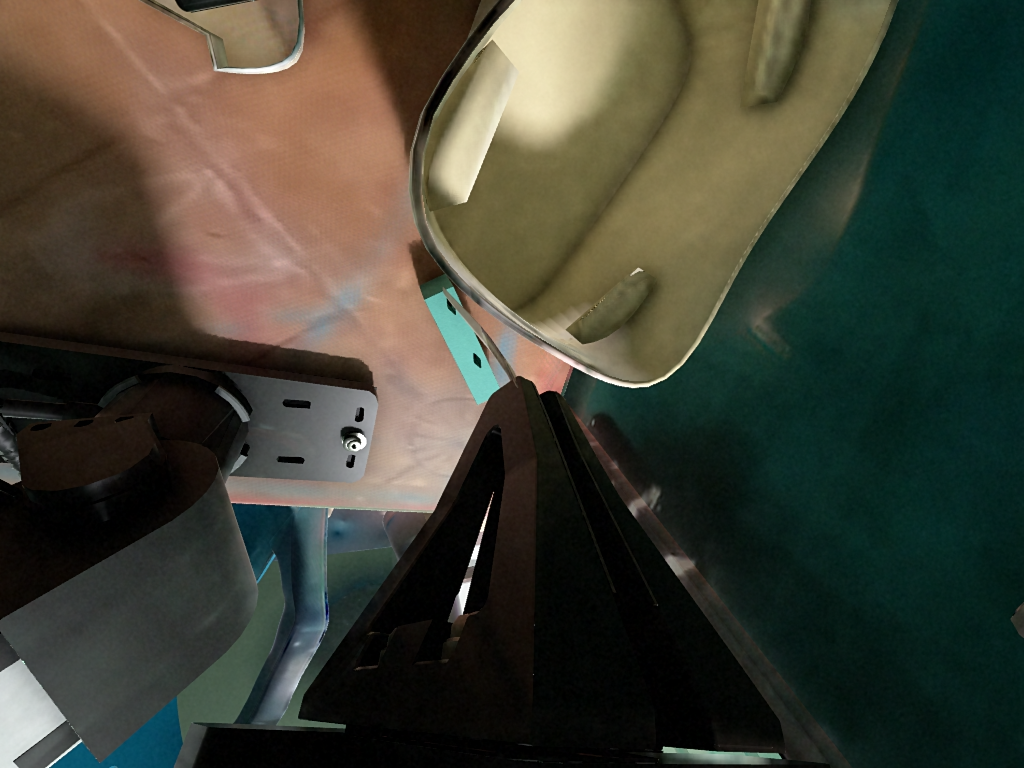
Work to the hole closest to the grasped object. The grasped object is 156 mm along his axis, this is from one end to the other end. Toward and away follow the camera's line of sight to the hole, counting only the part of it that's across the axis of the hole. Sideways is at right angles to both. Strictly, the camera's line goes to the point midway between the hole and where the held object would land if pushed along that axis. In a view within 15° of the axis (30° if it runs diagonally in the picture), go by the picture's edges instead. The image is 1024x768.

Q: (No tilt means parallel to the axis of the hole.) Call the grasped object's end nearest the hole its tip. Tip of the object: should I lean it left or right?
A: Right.

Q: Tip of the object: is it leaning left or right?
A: Left.

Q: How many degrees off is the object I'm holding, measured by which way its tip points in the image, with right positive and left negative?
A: -2°

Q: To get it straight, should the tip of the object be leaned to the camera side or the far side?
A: Lean it 4° to the camera side.

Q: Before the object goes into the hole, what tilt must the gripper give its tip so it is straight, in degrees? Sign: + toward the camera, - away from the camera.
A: +4°

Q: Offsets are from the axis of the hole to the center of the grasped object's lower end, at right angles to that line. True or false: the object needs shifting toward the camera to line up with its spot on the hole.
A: False

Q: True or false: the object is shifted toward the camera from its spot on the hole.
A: True
